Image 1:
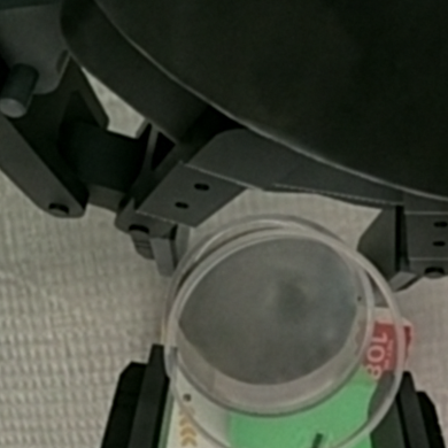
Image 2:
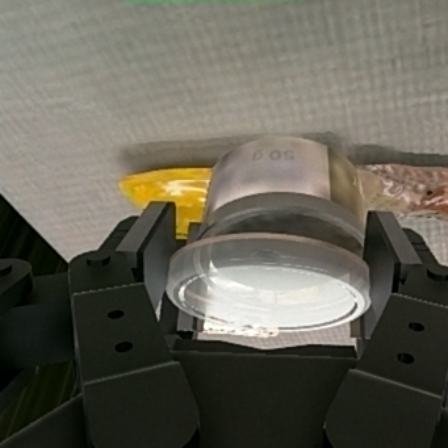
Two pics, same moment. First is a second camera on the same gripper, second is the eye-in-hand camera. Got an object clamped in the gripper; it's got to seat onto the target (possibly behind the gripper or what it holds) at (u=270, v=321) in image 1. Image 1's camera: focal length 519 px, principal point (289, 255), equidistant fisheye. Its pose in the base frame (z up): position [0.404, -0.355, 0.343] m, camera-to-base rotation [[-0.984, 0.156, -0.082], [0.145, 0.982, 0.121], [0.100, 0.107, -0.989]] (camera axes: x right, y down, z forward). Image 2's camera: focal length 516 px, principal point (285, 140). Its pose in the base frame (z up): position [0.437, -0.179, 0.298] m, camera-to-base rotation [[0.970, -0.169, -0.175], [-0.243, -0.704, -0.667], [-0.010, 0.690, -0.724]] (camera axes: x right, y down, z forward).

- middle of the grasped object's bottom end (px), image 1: (285, 349)
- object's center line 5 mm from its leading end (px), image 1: (288, 351)
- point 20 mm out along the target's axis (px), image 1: (276, 340)
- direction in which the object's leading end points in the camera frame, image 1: [-0.15, 0.07, 0.99]
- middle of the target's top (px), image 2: (283, 267)
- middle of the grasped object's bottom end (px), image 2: (270, 277)
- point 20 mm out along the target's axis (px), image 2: (282, 325)
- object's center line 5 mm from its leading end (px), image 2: (269, 293)
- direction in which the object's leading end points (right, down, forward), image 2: [0.04, -0.81, 0.59]
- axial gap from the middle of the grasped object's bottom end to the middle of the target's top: 7.4 mm
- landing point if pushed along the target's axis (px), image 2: (270, 257)
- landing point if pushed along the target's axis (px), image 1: (283, 341)
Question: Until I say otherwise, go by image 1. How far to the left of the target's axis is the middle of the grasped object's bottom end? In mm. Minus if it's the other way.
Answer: -1.6
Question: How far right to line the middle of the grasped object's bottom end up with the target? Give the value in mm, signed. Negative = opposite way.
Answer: -1.6
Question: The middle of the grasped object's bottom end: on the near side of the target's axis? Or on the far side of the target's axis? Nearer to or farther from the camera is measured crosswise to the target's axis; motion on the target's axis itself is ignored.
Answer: far side
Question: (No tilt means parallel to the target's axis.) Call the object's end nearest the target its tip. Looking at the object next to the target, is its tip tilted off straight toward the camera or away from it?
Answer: Its tip is tilted off away from the camera.
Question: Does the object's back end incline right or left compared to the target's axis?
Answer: right
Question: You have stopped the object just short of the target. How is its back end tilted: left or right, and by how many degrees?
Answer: Right, 5°
